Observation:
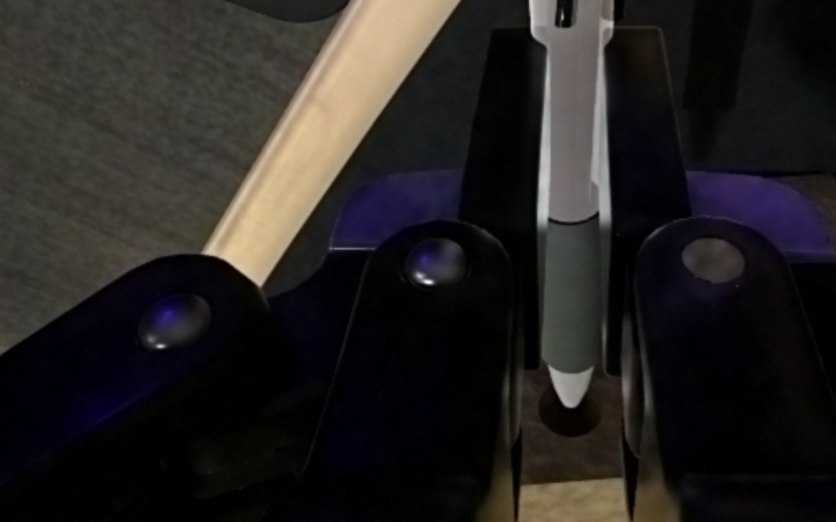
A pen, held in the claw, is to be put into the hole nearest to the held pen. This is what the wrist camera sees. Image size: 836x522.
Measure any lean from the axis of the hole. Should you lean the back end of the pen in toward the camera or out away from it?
away
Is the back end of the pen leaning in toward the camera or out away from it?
toward
